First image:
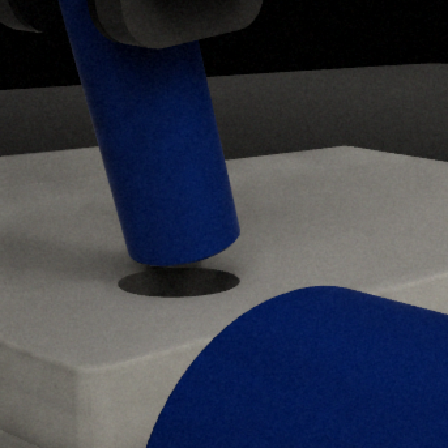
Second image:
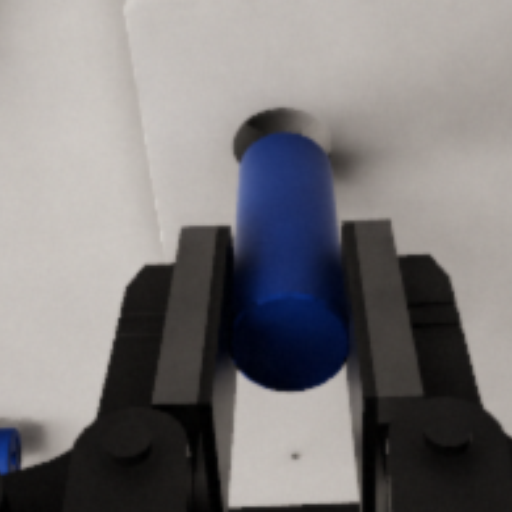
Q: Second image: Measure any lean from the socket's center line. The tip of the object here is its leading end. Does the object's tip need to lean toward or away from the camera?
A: It needs to lean toward the camera.
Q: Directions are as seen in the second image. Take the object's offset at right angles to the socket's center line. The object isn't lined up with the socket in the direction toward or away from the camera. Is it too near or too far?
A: Too far
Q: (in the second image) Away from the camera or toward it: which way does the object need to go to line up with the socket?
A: toward
